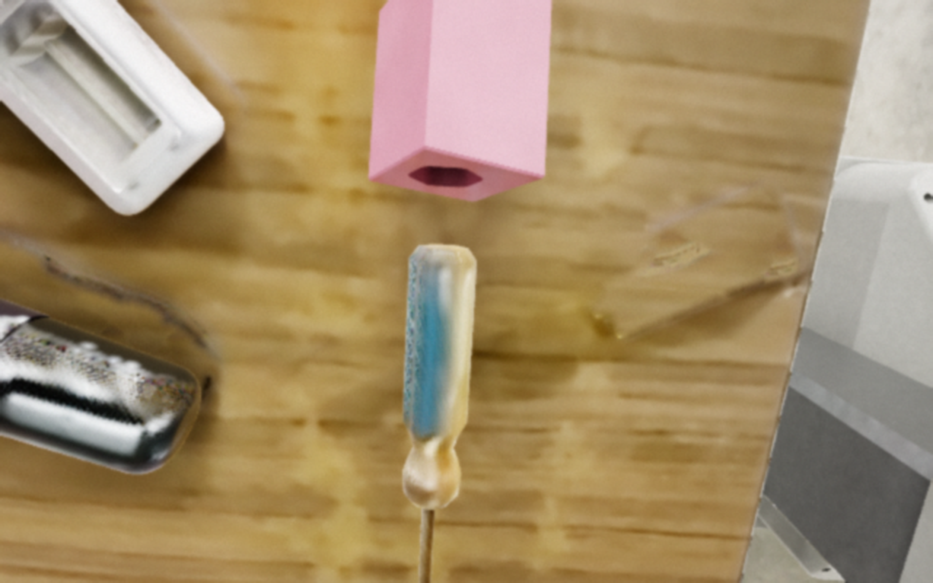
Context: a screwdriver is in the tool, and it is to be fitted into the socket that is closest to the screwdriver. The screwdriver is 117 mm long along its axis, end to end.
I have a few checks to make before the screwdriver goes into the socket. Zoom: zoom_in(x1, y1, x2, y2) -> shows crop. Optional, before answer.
zoom_in(200, 70, 630, 500)
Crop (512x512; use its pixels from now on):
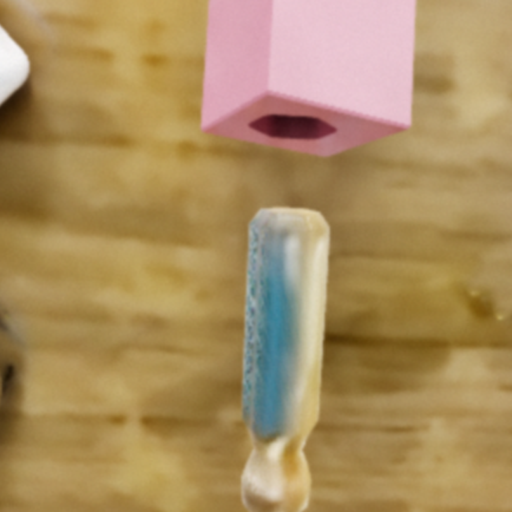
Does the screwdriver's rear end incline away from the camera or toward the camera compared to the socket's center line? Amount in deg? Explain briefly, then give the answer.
If it were straight, the screwdriver would be seen about 81° from end-on
It's seen about 96° from end-on
Its rear end leans 96 - 81 = 15° away from the camera, so its leading end points toward the camera
=> Away, 15 degrees
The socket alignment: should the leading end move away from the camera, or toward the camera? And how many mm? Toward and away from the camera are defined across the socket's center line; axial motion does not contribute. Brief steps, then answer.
Leading end at (290, 208), socket at (292, 127)
Gap along the axis ≈ 15.1 mm
Pushed straight in, it lands at (295, 121)
Its miss has a component of 6.8 px toward the camera
Scale that way ≈ 1.66 px/mm
Offset = 6.8 / 1.66 = 4.1 mm
=> Away, 4.1 mm
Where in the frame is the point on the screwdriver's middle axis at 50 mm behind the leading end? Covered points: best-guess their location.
(276, 480)
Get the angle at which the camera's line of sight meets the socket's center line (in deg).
74 degrees
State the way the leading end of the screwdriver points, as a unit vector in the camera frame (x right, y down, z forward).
[0.06, -0.98, -0.18]
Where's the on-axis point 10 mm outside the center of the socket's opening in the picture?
(289, 183)
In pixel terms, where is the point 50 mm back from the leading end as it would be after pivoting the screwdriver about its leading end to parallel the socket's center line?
(274, 510)
